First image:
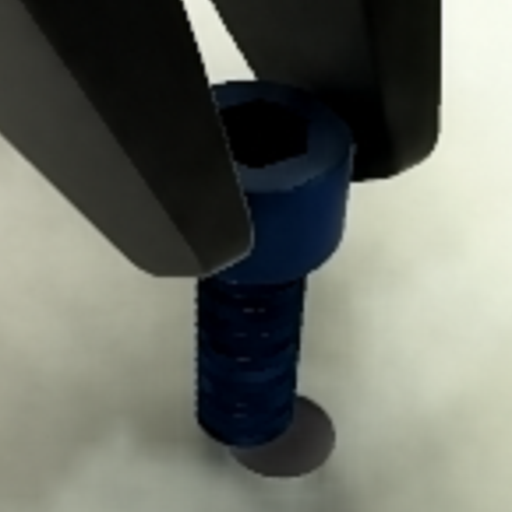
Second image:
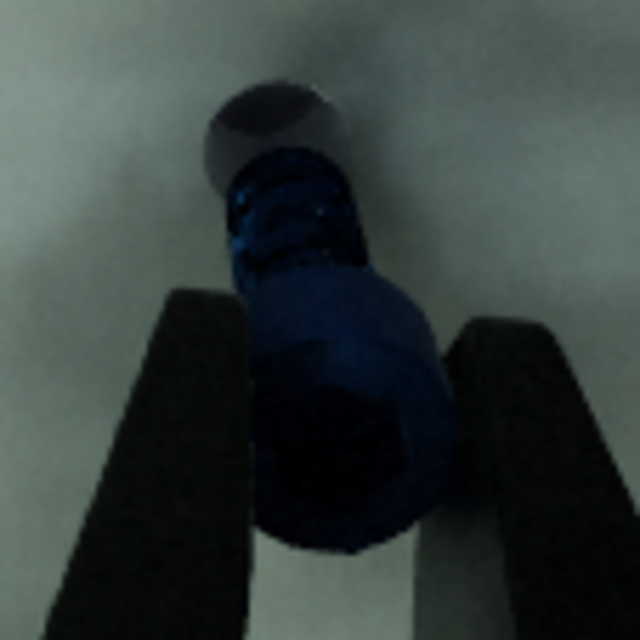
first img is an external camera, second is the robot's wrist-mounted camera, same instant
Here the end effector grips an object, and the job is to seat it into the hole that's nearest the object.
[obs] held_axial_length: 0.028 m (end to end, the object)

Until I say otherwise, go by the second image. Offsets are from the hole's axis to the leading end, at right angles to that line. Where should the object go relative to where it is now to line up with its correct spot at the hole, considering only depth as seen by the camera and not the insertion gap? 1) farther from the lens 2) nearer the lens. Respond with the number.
2
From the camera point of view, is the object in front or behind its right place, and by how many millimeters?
Behind, 3.4 mm
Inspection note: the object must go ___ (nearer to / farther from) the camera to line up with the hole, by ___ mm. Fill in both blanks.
Nearer to, 3.4 mm
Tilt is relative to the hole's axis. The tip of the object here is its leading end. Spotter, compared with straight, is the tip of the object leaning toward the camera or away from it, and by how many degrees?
Toward the camera, 1.7°
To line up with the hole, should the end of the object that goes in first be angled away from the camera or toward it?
away
